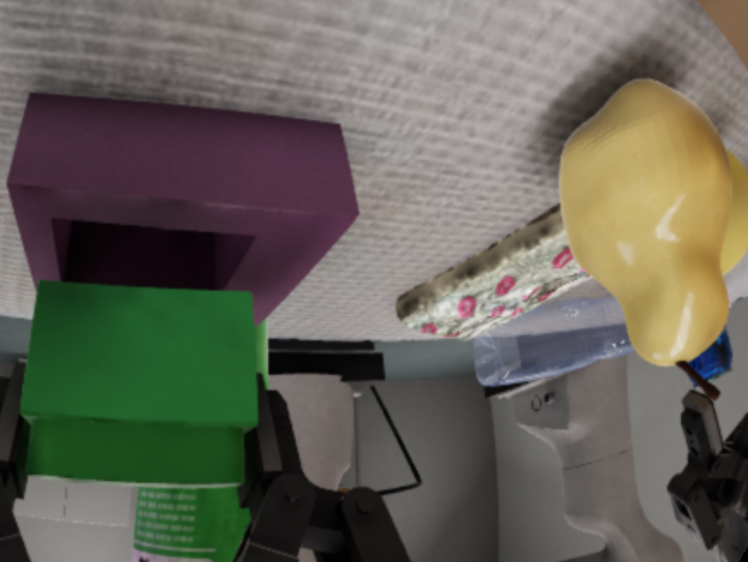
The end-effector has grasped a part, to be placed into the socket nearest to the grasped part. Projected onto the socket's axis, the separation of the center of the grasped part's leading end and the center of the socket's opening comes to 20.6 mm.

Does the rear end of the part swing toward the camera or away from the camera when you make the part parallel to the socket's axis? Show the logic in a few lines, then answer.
If it were straight, the part would be seen about 73° from end-on
It's seen about 69° from end-on
Its rear end leans 73 - 69 = 4° toward the camera, so its leading end points away from the camera
Answer: away

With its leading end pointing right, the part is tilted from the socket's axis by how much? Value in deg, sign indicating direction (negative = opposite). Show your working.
Leading end at (140, 323)
50 mm back along its center line: (132, 475)
If it were straight, that would be at (129, 475)
The difference has a component of 3.3 px right
At about 3.36 px/mm, that's 3.3 / 3.36 = 1.0 mm
Its rear end leans asin(1.0 / 50) = 1° that way, so its leading end points left
Answer: -1
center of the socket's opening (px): (146, 267)
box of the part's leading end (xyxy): [38, 279, 252, 353]
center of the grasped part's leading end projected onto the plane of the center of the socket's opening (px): (144, 267)
